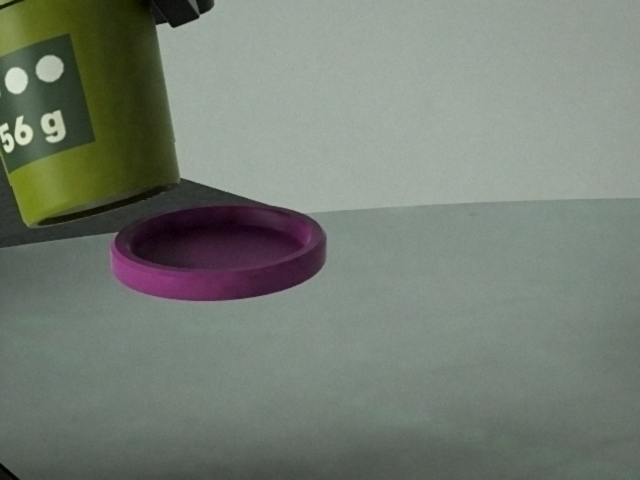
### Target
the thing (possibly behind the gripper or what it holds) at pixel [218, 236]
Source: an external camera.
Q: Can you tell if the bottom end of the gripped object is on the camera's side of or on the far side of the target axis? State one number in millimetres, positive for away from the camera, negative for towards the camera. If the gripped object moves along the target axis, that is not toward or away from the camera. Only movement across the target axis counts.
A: -1.8

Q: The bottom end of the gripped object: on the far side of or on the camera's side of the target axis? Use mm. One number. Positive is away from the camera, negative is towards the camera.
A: -1.8

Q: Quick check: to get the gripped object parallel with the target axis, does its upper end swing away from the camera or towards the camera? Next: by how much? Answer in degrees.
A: towards, 24 deg

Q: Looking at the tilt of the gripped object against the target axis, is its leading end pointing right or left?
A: right

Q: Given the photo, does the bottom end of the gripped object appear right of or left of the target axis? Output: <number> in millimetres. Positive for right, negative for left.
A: -25.7

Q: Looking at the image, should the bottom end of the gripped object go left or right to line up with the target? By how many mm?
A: right, 25.7 mm

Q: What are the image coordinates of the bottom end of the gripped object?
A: x=104, y=205

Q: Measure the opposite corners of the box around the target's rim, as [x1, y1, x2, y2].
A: [127, 206, 310, 268]

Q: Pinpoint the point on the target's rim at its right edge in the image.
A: x=310, y=230

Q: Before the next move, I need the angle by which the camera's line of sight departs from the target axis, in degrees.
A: 71 deg

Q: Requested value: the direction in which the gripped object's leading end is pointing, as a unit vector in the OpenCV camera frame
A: [0.28, 0.96, -0.05]

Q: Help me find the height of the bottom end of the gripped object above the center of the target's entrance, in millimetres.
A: 9.6 mm

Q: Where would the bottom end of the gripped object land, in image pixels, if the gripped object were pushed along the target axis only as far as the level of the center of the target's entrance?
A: x=107, y=245

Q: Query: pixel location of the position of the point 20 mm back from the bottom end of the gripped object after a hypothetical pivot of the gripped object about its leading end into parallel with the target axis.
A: x=98, y=121
